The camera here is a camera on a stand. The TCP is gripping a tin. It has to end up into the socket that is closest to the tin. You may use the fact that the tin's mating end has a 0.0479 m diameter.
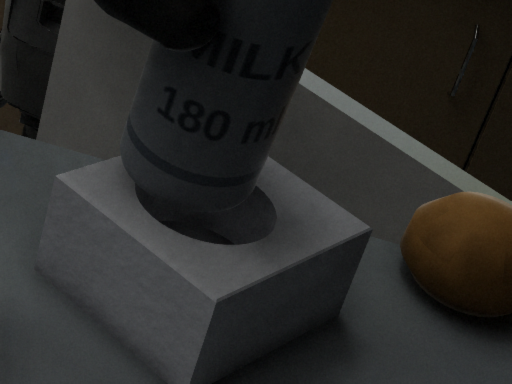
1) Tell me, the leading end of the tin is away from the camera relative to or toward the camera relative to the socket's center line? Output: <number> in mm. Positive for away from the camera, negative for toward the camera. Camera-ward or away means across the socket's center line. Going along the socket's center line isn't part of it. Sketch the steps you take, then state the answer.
Lower end at (187, 166), socket at (206, 200)
Gap along the axis ≈ 4.4 mm
Pushed straight in, it lands at (183, 176)
Its miss has a component of 16.3 px away from the camera
Scale that way ≈ 1.53 px/mm
Offset = 16.3 / 1.53 = 10.7 mm
Answer: 10.7
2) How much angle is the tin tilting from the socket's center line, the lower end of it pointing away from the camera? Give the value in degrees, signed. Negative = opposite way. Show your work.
Lower end at (187, 166)
50 mm back along its center line: (231, 45)
If it were straight, that would be at (225, 35)
The difference has a component of 7.3 px toward the camera
At about 1.29 px/mm, that's 7.3 / 1.29 = 5.7 mm
Its upper end leans asin(5.7 / 50) = 7° that way, so its lower end points away from the camera
Answer: 7
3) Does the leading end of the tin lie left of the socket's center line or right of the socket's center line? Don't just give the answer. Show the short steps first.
Lower end at (187, 166), socket at (206, 200)
Gap along the axis ≈ 4.4 mm
Pushed straight in, it lands at (183, 176)
Its miss has a component of 28.7 px left
Scale that way ≈ 2.98 px/mm
Offset = 28.7 / 2.98 = 9.6 mm
Answer: left
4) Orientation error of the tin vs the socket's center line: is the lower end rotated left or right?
left
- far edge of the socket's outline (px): (216, 165)
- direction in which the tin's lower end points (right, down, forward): [-0.31, 0.74, 0.60]
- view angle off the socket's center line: 59°
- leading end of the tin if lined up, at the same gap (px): (210, 189)
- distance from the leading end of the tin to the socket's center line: 14.4 mm
